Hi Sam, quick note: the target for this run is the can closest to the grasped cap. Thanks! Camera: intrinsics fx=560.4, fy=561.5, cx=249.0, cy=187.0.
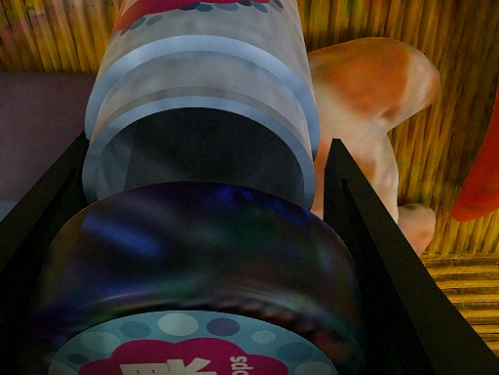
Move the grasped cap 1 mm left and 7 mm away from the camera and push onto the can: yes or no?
No. That move goes the wrong way. Move the grasped cap 1 mm left and 7 mm towards the camera. Then push it straight on.
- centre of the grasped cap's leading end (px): [202, 291]
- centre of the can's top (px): [200, 193]
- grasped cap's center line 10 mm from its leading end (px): [198, 346]
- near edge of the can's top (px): [205, 94]
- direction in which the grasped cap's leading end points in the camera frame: [0.00, -0.68, 0.73]
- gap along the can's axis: 16 mm
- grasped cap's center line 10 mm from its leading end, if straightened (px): [199, 347]
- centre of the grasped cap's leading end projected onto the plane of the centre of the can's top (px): [206, 221]
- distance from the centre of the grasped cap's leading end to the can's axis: 7 mm
